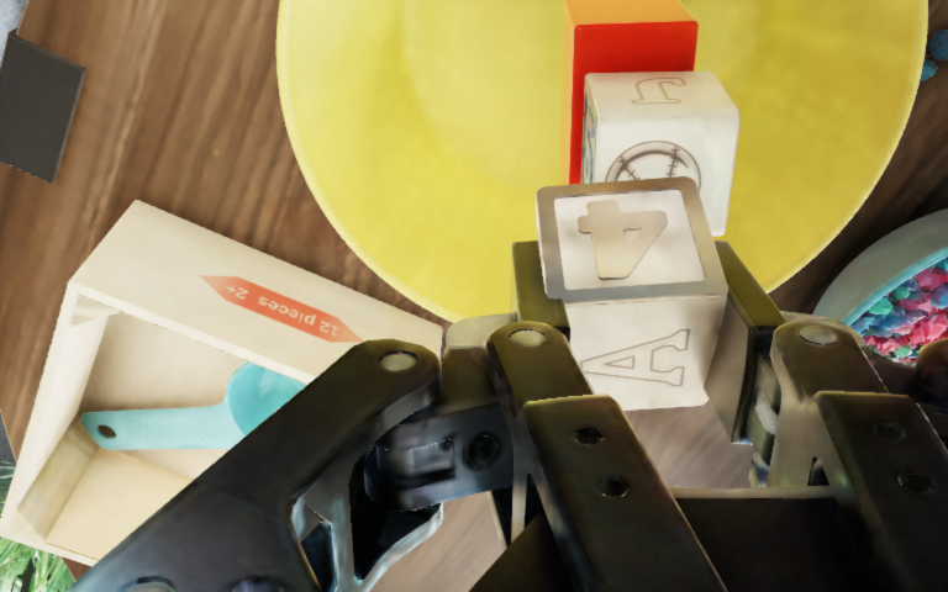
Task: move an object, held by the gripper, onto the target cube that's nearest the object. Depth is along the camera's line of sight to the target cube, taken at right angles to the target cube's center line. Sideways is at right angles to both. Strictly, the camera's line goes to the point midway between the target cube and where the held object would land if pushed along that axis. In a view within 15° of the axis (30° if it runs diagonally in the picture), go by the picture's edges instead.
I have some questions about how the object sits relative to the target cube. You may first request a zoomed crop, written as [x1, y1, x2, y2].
[370, 70, 870, 570]
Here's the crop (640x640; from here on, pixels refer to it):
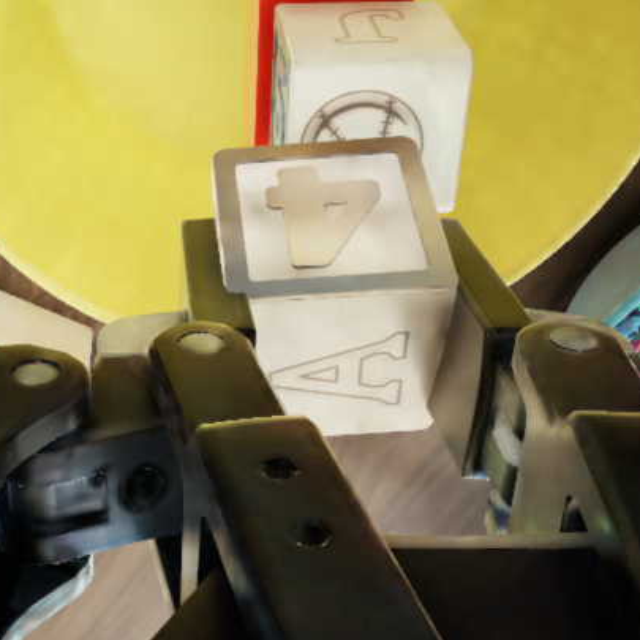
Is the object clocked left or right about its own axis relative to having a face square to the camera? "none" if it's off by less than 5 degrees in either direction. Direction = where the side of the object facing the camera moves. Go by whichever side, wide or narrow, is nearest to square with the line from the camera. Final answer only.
Right
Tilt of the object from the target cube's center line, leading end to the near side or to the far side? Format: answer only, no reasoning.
Near side
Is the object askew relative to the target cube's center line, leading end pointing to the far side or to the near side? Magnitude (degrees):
Near side, 14 degrees
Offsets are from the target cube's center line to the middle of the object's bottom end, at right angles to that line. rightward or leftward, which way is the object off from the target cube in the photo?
leftward
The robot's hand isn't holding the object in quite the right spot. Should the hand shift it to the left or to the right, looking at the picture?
It should shift it to the right.
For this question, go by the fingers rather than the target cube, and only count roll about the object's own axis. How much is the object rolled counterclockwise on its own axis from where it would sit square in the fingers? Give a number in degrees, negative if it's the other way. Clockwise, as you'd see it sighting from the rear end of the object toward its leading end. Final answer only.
6
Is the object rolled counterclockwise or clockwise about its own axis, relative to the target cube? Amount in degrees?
Counterclockwise, 3 degrees
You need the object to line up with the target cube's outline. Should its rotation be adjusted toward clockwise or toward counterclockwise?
It should be adjusted toward clockwise.
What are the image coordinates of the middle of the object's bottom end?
[309, 217]
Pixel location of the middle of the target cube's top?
[375, 139]
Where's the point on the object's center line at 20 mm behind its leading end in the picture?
[328, 312]
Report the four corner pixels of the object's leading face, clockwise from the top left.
[210, 148], [414, 131], [397, 280], [217, 293]
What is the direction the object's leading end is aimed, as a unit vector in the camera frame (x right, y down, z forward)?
[-0.02, -0.71, 0.70]
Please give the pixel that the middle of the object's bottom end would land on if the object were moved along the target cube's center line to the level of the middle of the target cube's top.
[293, 151]
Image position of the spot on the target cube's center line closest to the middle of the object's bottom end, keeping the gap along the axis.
[400, 205]
